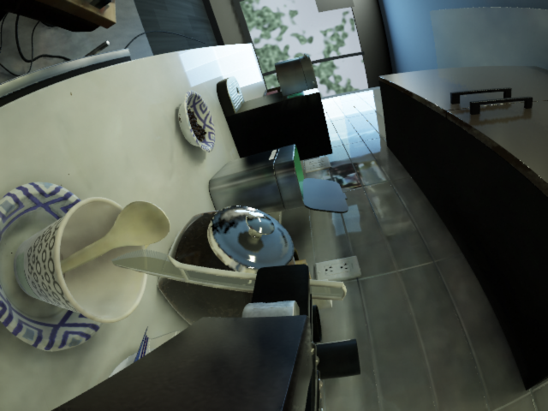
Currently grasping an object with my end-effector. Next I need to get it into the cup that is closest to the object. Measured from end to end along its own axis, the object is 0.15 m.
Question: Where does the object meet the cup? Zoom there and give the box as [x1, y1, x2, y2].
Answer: [0, 150, 210, 360]
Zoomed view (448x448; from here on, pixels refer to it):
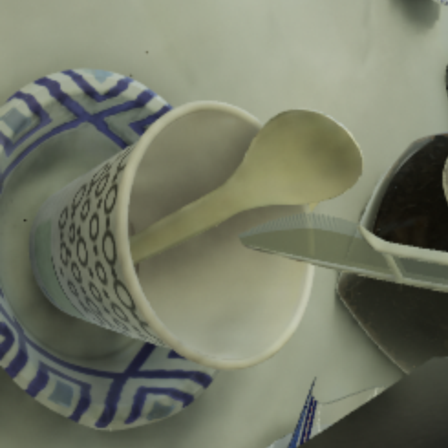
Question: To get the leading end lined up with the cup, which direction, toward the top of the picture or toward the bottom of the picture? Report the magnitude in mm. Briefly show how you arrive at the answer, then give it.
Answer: Leading end at (239, 239), cup at (231, 234)
Gap along the axis ≈ 3.2 mm
Pushed straight in, it lands at (233, 240)
Its miss has a component of 6.0 px toward the bottom of the picture
Scale that way ≈ 3.09 px/mm
Offset = 6.0 / 3.09 = 1.9 mm
Final answer: up, 1.9 mm
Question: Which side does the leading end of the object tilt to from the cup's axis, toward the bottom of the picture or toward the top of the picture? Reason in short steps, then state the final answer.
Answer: Leading end at (239, 239)
50 mm back along its center line: (345, 263)
If it were straight, that would be at (357, 222)
The difference has a component of 37.8 px toward the bottom of the picture
At about 3.68 px/mm, that's 37.8 / 3.68 = 10.3 mm
Its rear end leans asin(10.3 / 50) = 12° that way, so its leading end points toward the top of the picture
Final answer: up
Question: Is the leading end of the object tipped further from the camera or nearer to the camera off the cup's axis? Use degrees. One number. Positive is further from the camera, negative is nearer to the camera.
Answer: 8
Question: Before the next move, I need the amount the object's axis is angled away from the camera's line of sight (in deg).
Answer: 36°
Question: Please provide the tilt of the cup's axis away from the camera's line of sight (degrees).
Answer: 42°
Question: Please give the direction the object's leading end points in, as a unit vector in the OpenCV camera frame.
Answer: [-0.94, 0.00, 0.35]
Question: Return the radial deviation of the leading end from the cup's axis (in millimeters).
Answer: 1.9 mm
